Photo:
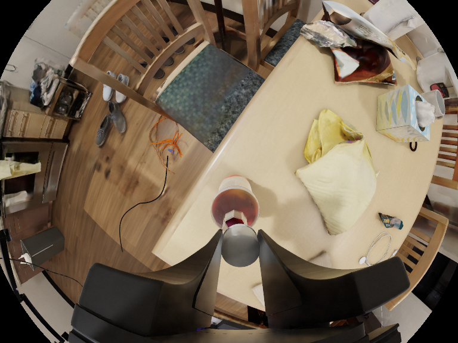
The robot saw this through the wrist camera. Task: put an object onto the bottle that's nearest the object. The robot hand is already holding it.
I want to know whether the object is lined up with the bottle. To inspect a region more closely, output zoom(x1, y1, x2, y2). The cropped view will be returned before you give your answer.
zoom(190, 180, 290, 280)
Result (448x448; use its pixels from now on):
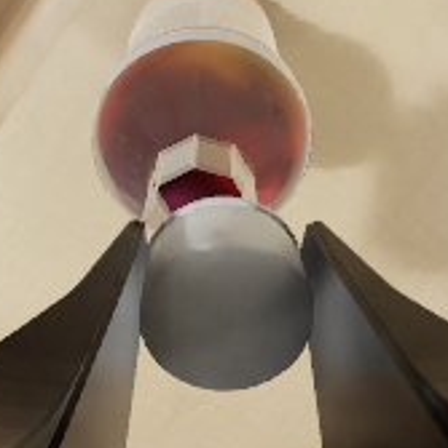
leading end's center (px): (222, 269)
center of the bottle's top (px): (199, 214)
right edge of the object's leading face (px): (302, 267)
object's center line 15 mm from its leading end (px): (224, 301)
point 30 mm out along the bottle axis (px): (197, 277)
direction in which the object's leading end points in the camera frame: [0.04, -0.02, 1.00]
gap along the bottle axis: 21.9 mm
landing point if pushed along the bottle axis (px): (221, 224)

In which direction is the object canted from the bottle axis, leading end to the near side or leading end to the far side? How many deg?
far side, 4°

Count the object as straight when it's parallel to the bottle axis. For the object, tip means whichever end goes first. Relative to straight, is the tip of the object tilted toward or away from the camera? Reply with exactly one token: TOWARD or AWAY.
AWAY

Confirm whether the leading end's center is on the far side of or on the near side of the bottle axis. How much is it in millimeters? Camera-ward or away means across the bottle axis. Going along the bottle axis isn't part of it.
far side, 2.5 mm
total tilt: 5°
